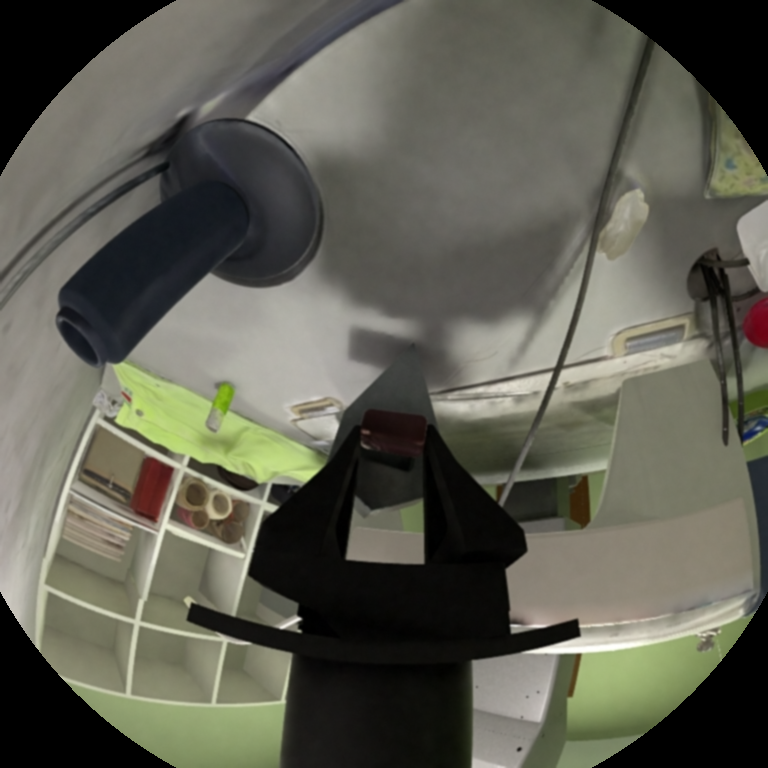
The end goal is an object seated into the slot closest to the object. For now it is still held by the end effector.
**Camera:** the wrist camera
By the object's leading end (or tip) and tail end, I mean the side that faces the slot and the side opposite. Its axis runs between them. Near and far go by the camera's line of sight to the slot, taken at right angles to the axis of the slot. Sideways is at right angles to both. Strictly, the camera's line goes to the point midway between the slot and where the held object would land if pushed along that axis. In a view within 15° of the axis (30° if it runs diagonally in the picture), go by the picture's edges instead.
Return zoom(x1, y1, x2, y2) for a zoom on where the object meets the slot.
zoom(320, 390, 450, 520)
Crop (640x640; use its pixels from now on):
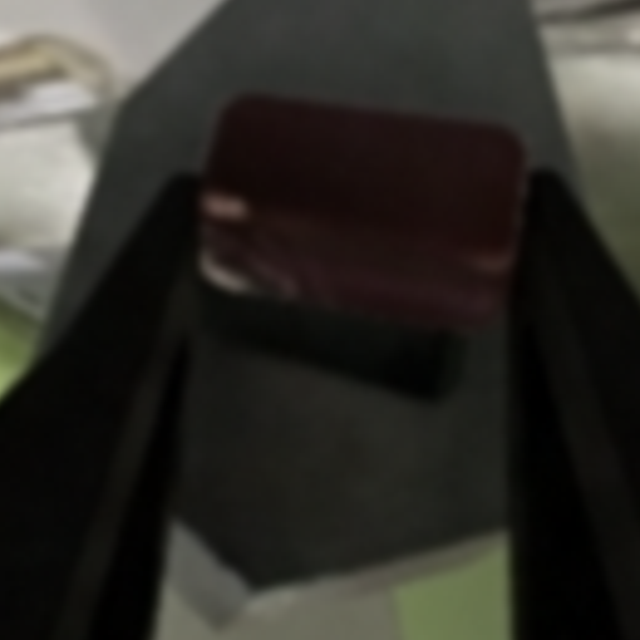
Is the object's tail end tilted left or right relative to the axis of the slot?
Left
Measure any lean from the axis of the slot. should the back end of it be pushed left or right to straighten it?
right
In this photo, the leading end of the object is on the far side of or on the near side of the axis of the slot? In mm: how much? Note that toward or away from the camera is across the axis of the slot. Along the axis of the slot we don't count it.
0 mm
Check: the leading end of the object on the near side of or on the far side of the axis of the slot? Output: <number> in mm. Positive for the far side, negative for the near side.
0
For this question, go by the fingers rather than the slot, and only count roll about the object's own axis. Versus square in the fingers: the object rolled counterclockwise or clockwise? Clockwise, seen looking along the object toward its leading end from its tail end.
Clockwise
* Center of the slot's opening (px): (329, 306)
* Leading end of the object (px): (358, 255)
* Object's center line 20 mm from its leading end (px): (342, 175)
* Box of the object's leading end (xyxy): [202, 172, 514, 341]
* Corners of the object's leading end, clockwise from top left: (235, 172), (514, 217), (491, 341), (202, 291)
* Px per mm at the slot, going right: 8.6
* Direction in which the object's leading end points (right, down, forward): [0.11, 0.55, 0.83]
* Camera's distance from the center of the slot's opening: 17.4 cm
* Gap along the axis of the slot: 16 mm
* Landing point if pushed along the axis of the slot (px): (330, 304)
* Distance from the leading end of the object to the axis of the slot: 0 mm
